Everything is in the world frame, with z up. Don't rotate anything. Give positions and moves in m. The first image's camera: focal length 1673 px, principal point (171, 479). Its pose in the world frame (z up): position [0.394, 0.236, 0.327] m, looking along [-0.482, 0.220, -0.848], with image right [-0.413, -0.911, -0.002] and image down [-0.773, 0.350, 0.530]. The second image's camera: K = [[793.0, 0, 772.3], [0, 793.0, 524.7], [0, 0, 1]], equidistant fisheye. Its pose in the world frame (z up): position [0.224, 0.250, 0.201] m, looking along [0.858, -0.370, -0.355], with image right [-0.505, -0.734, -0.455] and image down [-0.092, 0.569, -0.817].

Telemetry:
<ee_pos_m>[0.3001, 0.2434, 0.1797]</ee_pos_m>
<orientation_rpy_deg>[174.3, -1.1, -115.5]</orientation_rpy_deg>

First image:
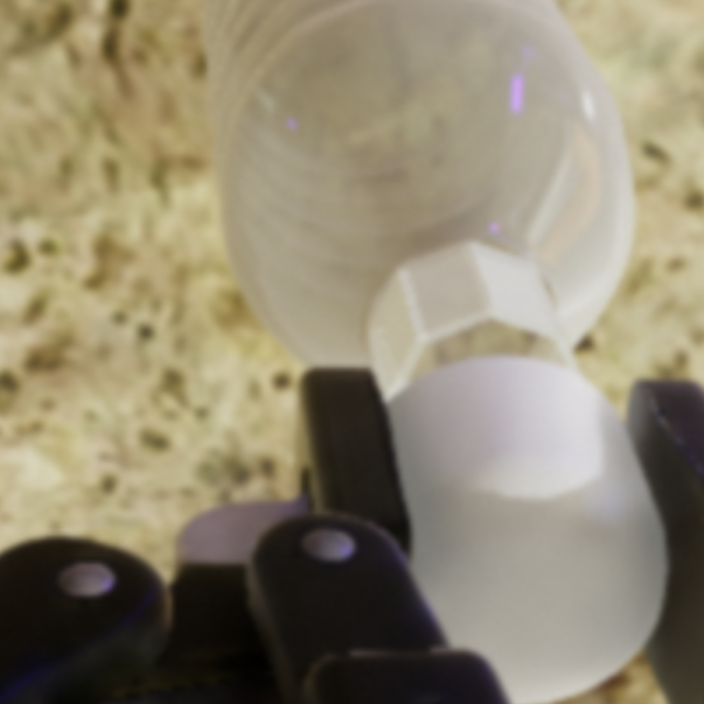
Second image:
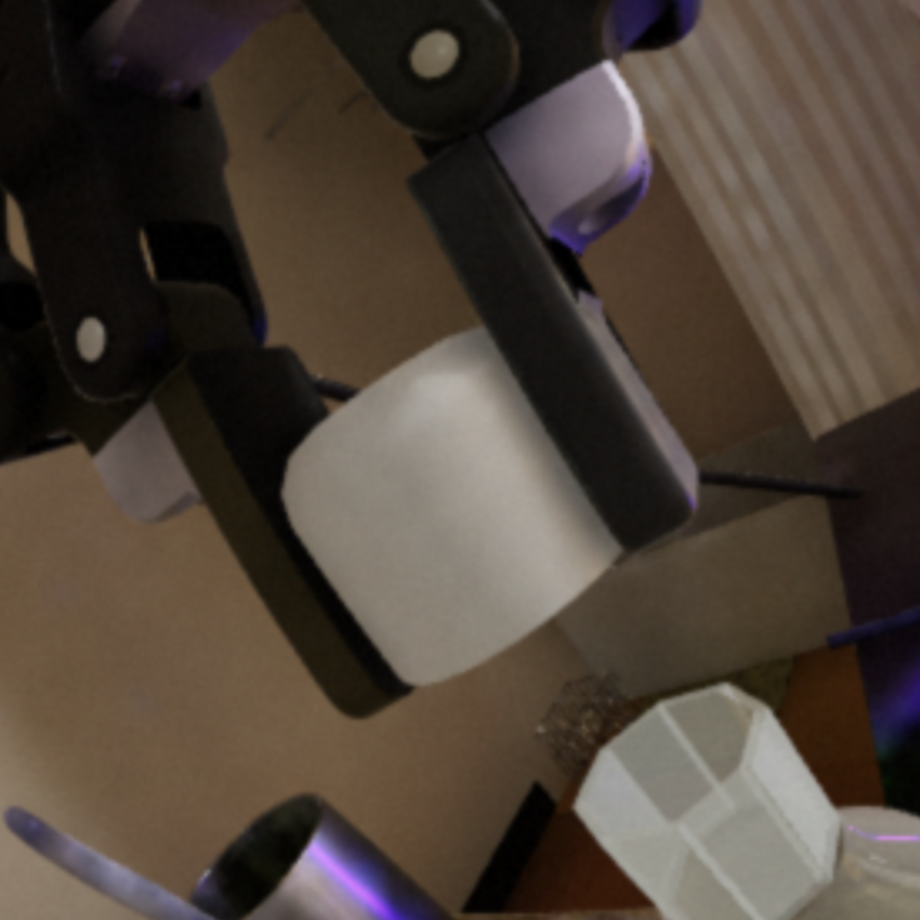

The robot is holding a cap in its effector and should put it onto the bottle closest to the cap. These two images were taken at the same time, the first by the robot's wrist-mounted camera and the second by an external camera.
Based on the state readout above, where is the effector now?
[0.3001, 0.2434, 0.1797]

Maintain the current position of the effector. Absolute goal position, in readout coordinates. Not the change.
[0.3001, 0.2434, 0.1797]

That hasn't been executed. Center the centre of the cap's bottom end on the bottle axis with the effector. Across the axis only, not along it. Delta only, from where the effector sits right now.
[-0.0043, -0.0018, 0.0000]
